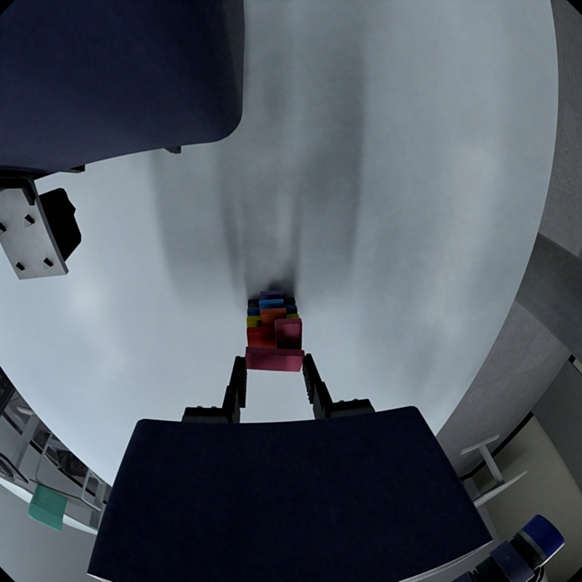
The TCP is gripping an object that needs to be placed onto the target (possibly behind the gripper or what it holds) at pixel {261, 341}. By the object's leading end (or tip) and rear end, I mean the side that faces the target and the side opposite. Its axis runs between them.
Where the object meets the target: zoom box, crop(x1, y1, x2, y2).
crop(220, 300, 320, 400)
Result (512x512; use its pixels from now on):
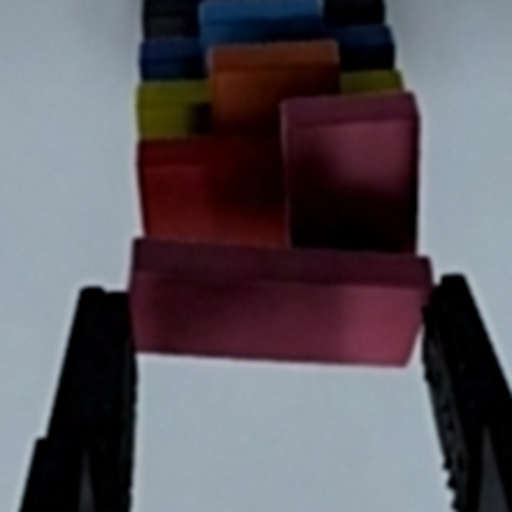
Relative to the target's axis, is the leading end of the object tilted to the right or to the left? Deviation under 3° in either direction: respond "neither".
neither
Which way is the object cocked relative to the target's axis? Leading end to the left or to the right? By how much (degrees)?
right, 1°
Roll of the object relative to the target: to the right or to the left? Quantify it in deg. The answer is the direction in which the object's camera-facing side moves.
right, 9°
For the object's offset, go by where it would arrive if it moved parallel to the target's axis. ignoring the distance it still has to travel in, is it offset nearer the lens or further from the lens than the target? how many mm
further from the lens, 3 mm
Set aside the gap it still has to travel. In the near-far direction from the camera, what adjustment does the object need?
Move it nearer the camera.
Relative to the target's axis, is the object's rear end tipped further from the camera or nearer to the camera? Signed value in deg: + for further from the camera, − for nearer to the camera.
6
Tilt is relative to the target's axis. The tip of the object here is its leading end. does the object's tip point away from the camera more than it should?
no
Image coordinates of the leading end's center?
(274, 287)
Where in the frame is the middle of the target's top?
(213, 210)
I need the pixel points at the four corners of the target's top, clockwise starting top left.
(133, 163), (287, 156), (289, 254), (143, 261)
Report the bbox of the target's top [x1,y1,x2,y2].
[133, 156, 289, 261]
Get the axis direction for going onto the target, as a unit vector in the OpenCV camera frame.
[-0.11, -0.51, 0.85]
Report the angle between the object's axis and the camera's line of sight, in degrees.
51°
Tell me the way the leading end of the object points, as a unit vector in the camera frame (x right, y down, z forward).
[-0.09, -0.60, 0.79]
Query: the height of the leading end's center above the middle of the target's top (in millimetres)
15 mm
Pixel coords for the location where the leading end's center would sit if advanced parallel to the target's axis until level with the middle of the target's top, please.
(268, 219)
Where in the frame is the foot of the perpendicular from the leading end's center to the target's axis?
(216, 278)
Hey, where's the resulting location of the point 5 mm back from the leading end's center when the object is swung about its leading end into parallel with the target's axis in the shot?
(276, 311)
